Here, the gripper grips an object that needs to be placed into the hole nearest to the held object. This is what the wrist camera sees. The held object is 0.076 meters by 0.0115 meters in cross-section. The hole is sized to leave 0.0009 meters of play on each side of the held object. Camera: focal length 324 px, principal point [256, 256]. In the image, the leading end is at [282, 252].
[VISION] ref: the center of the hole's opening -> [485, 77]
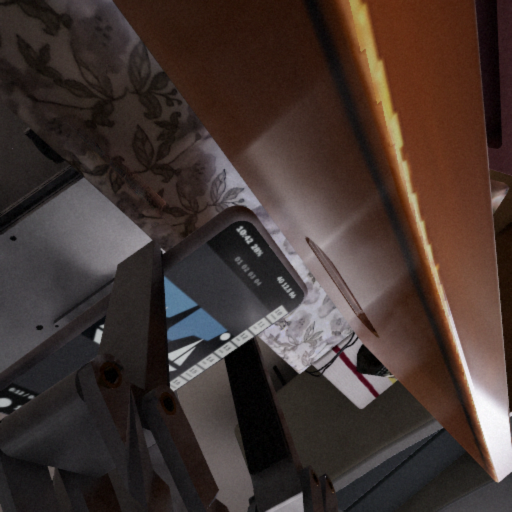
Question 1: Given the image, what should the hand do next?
Tilt the object's rear end 4 deg down in the image and 4 deg toward the camera, pivoting on its leading end. Move the object 2.4 mm up in the image and 20.6 mm toward the camera. Then slide it straight in.
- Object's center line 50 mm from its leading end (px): [204, 306]
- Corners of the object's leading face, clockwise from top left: [247, 203], [303, 281], [311, 292], [254, 213]
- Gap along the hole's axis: 118.4 mm
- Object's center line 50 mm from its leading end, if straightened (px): [208, 313]
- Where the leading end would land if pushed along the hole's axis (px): [461, 104]
